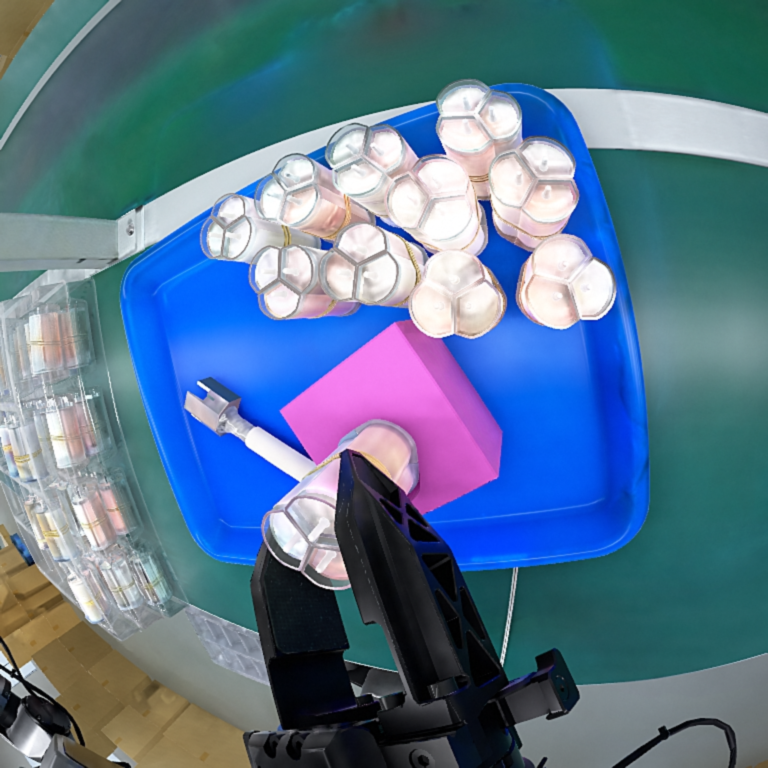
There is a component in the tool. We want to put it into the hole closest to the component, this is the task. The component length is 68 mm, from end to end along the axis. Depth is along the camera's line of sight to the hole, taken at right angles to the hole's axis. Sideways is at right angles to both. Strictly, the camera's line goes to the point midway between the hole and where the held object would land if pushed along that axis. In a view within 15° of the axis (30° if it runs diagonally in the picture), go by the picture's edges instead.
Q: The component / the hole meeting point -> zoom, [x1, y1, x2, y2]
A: [250, 360, 510, 620]
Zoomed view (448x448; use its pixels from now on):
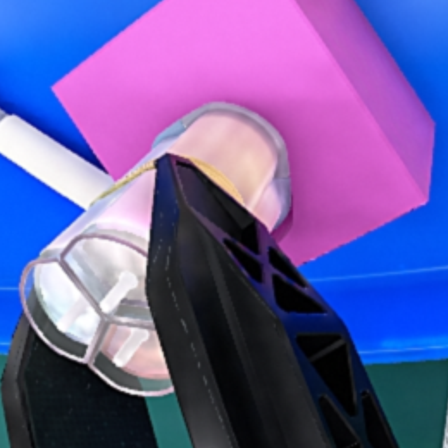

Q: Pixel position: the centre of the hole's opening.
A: (224, 190)

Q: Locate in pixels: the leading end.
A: (222, 174)

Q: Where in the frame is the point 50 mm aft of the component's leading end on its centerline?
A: (139, 278)

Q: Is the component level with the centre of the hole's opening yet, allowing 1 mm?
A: yes

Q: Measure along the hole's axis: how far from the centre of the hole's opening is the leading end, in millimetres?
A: 0.8 mm

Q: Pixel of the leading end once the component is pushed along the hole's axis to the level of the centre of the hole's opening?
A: (223, 172)

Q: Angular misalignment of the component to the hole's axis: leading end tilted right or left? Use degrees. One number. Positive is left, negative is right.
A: 1

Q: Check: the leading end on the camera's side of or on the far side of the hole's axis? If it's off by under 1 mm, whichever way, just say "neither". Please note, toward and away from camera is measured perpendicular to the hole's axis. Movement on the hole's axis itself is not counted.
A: camera's side

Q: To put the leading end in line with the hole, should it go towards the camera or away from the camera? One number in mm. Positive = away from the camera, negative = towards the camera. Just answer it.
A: 4.0

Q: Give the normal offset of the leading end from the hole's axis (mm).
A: 5.1 mm
